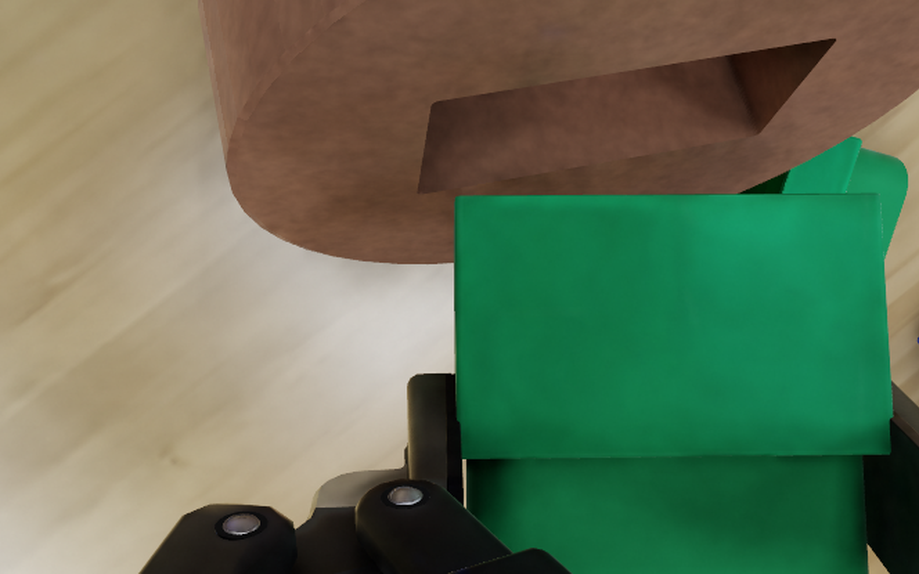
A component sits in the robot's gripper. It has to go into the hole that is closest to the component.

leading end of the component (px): (648, 209)
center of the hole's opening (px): (615, 120)
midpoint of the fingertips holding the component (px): (642, 420)
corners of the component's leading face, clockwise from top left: (454, 195), (882, 192), (808, 221), (453, 224)
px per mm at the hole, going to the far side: 2.4
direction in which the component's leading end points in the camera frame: [-0.01, -0.99, 0.12]
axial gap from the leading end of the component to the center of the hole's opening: 16.6 mm
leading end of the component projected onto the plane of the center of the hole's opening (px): (619, 119)
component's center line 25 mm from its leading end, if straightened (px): (696, 357)
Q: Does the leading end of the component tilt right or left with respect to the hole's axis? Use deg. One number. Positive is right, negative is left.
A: 15
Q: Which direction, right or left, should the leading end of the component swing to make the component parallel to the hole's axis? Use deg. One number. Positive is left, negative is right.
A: 15
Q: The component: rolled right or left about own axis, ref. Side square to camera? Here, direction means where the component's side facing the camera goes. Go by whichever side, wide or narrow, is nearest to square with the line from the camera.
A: right
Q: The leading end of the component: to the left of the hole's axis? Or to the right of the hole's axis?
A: right
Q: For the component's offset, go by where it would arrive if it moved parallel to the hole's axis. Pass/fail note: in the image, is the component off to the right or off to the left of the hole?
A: Off to the right
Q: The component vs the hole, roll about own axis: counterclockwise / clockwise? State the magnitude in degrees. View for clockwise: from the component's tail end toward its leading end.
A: 7° counterclockwise
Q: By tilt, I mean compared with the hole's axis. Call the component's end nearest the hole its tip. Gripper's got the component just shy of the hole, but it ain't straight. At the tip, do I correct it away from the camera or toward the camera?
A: Away
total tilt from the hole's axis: 18°
